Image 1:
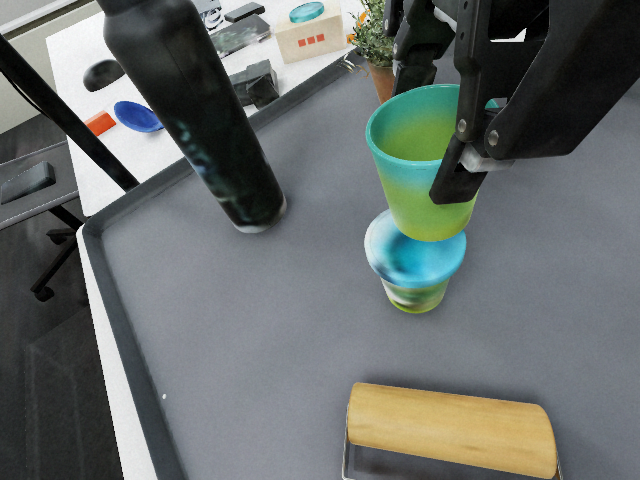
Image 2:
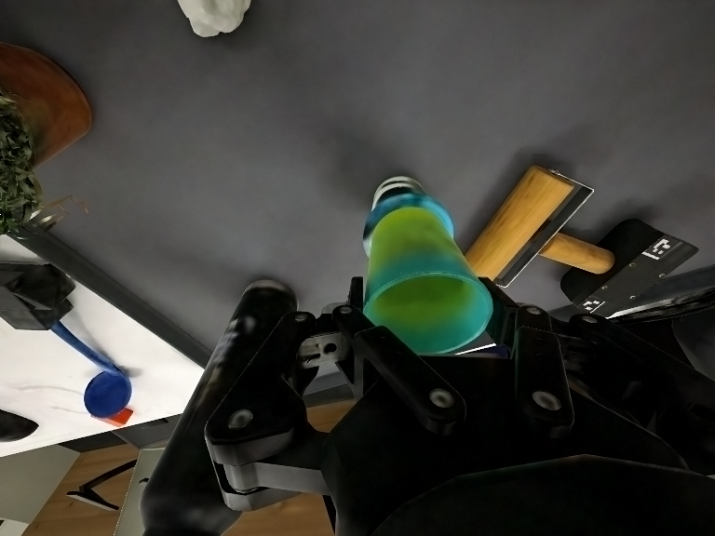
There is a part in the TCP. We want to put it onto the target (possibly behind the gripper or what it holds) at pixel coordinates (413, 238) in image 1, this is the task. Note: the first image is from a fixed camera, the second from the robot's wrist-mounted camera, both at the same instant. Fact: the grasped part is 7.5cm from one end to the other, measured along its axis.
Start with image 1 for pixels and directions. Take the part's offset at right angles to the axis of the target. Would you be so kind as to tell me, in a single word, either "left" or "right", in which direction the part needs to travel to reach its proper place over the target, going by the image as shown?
left

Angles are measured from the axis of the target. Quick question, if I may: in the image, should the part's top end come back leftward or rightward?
It should come back 2° rightward.

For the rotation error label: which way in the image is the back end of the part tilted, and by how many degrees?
Left, 2°

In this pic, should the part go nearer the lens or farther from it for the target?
Nearer
